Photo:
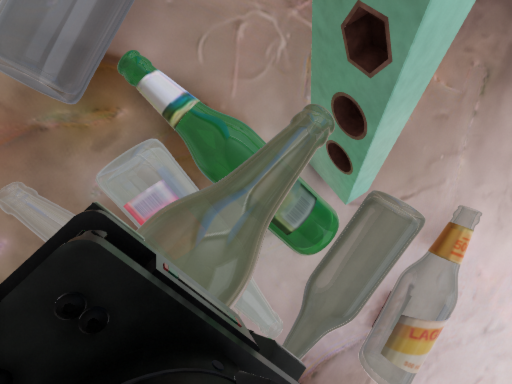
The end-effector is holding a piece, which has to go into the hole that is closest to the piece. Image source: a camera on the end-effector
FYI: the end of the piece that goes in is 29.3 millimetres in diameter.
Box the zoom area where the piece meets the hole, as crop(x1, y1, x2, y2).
crop(200, 0, 420, 220)
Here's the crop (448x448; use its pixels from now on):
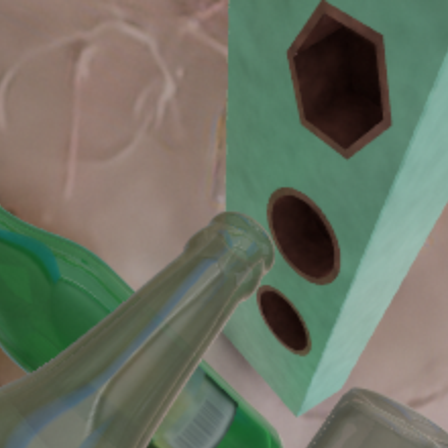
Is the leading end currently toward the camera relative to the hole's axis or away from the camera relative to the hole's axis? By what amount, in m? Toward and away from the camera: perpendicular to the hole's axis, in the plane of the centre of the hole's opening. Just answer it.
Away, 0.0008 m
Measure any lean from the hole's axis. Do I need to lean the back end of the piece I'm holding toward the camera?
No.
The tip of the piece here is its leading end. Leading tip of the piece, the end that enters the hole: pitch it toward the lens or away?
Toward the lens
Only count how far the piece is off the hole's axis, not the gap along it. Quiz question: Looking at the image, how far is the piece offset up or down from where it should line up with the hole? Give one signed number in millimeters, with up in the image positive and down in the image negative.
+10.1 mm
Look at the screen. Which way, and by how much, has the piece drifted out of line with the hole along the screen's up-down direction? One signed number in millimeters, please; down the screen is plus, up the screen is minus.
-10.1 mm
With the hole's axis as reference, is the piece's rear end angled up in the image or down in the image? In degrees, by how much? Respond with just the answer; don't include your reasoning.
Down, 14.4 degrees
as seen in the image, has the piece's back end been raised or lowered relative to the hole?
it's been lowered.
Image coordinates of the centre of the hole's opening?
(301, 238)
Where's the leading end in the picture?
(245, 239)
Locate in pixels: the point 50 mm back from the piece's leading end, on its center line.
(155, 340)
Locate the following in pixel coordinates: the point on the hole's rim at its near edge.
(325, 224)
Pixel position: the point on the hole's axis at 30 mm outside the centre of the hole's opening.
(231, 282)
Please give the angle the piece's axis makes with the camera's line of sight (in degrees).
56.3 degrees
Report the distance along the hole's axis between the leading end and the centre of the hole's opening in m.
0.0177 m
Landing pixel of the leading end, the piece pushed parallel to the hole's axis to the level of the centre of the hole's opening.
(286, 213)
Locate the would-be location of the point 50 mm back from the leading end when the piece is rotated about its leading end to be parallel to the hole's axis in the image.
(126, 314)
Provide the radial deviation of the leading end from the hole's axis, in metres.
0.0102 m
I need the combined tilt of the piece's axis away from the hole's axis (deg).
17.7 degrees
